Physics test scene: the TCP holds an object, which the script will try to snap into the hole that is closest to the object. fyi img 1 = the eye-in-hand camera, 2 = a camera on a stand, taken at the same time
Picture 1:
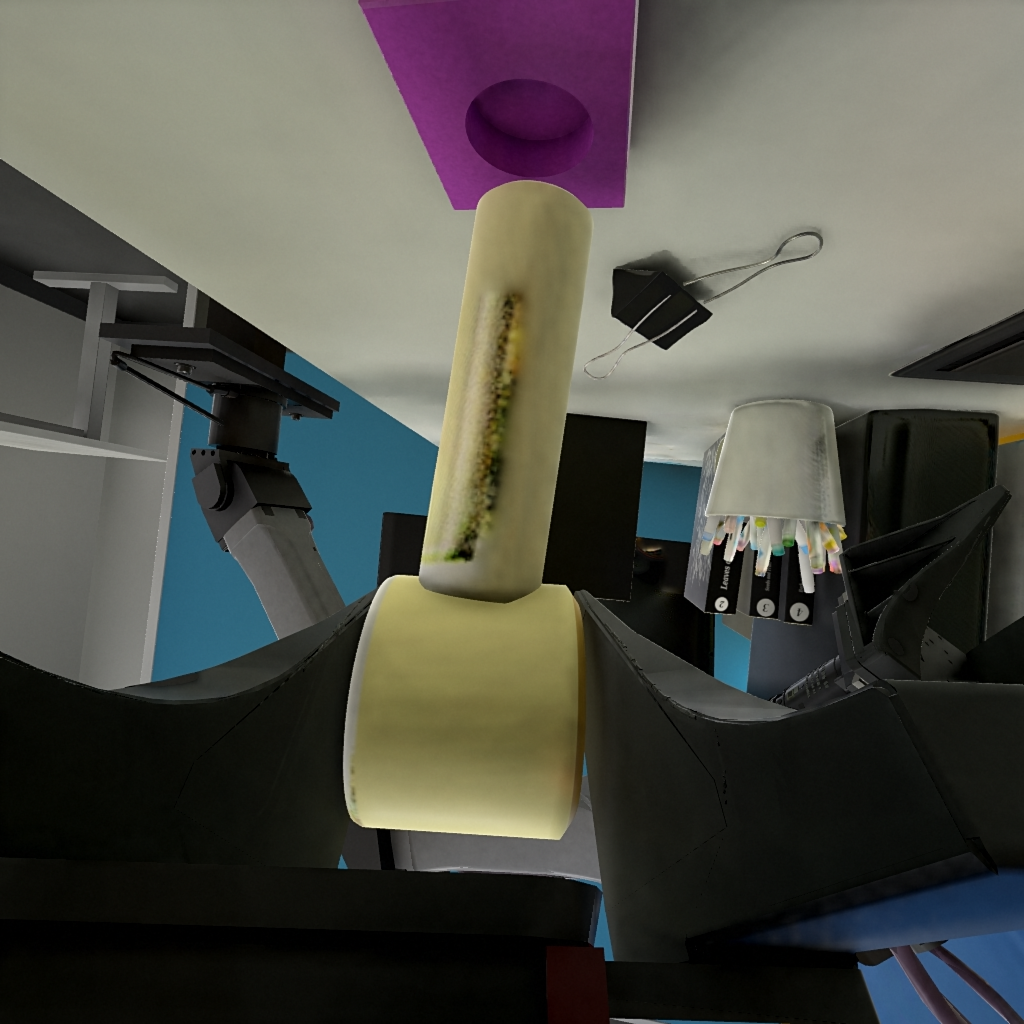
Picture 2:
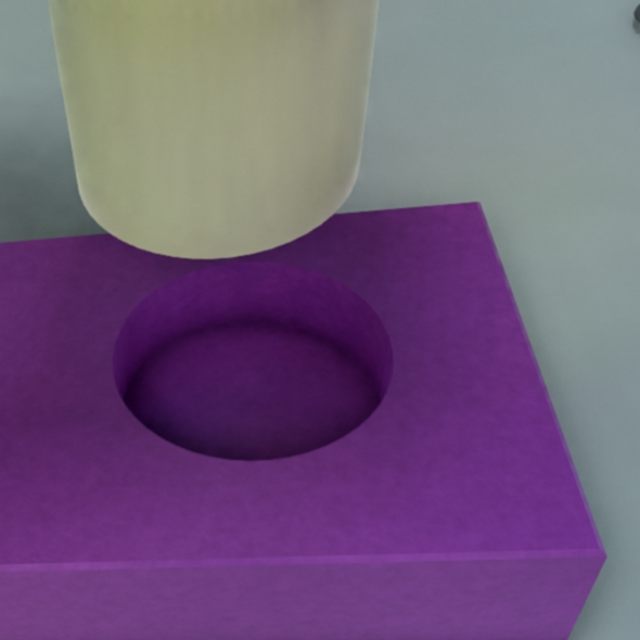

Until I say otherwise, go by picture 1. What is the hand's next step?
Move the object 0.0033 m to the left and 0.0045 m further from the camera. Then guide it straight in.
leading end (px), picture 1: [533, 212]
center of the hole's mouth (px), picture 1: [529, 134]
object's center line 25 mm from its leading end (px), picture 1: [523, 306]
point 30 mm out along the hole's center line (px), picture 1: [518, 241]
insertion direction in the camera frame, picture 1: [0.10, -0.99, 0.03]
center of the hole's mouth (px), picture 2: [248, 353]
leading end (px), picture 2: [214, 183]
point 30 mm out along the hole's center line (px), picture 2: [250, 162]
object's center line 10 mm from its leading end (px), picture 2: [212, 109]
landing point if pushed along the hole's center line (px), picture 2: [216, 332]
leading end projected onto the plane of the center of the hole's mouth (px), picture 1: [542, 122]
